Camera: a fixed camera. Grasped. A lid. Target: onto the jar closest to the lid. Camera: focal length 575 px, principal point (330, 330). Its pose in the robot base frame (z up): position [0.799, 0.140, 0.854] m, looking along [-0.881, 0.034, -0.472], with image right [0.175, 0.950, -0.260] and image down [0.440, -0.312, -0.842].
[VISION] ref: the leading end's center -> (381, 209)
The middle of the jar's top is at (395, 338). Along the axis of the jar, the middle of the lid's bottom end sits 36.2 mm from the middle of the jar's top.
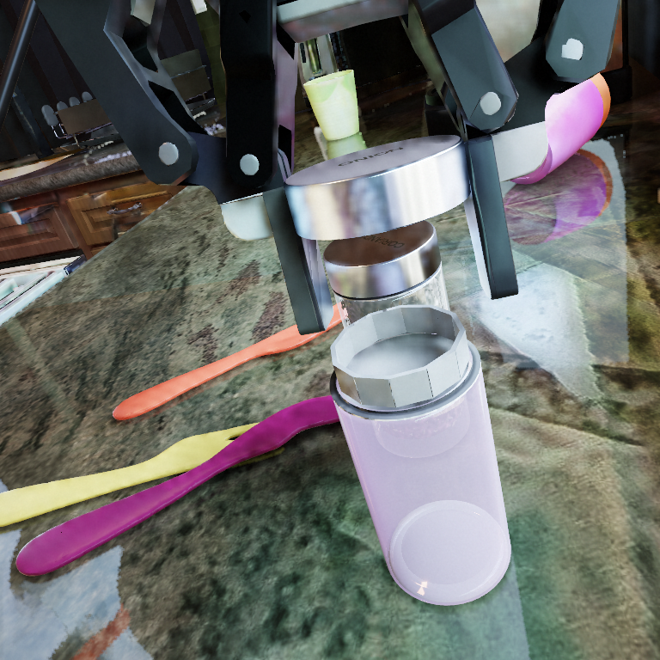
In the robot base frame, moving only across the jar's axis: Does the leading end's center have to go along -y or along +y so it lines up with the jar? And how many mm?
4.4 mm -y
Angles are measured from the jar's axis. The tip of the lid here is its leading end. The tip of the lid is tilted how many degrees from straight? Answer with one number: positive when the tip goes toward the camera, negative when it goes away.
+6°
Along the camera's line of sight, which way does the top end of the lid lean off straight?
Away from the camera
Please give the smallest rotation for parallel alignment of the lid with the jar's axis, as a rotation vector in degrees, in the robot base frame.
[2, 5, 0]
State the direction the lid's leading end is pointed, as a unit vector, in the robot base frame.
[0.09, -0.03, -1.00]
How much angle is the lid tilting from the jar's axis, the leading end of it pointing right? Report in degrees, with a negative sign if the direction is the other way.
-1
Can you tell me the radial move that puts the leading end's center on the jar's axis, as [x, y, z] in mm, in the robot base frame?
[0.2, -4.4, 0.0]
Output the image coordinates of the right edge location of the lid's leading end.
(469, 188)
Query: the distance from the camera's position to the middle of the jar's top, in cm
15.9 cm
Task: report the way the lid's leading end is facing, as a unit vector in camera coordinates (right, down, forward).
[0.24, 0.89, 0.39]
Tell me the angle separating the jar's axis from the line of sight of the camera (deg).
59
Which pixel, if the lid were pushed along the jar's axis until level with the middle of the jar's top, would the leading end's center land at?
(410, 333)
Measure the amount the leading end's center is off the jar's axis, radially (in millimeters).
4.4
